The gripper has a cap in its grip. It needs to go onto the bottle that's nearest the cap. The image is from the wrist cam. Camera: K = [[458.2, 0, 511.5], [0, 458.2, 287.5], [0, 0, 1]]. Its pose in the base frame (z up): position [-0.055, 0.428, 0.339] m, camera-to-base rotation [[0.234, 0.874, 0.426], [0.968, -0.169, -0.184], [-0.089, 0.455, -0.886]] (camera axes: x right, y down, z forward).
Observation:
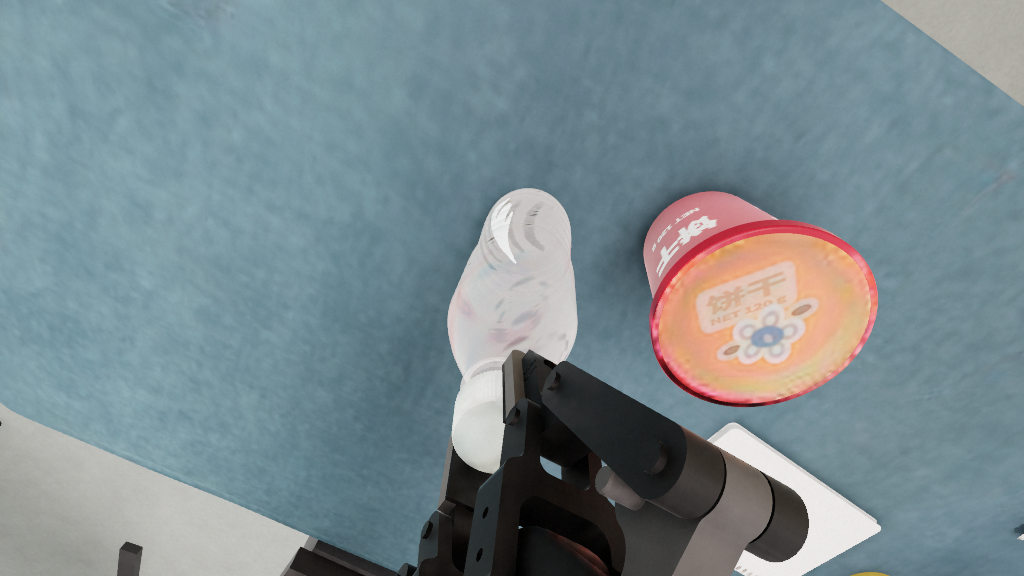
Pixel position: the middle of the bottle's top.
[500, 393]
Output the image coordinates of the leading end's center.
[498, 407]
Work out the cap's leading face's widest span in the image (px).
87
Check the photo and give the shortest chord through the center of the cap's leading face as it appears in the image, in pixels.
73
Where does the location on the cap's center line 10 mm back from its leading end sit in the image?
[498, 424]
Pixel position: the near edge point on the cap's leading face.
[504, 369]
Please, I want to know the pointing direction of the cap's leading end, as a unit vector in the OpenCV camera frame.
[-0.03, -0.37, 0.93]
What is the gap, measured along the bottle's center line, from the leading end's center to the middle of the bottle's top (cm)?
0.83
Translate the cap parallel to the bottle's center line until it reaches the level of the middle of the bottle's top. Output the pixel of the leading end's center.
[501, 392]
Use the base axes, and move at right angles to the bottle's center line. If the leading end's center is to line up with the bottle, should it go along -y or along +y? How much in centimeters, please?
0.05 cm -y
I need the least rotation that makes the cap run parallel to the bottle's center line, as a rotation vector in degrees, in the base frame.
[8, 4, 0]
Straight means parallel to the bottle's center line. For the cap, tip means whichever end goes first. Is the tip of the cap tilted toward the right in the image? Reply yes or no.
no
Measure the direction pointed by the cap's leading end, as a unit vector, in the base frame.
[0.07, -0.13, -0.99]
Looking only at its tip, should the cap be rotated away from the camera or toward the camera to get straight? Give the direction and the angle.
Toward the camera, 6.4°
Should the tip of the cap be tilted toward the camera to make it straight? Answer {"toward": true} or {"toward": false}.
{"toward": true}
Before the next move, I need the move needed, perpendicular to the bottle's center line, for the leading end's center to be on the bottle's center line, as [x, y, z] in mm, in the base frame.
[0.3, -0.5, 0.0]
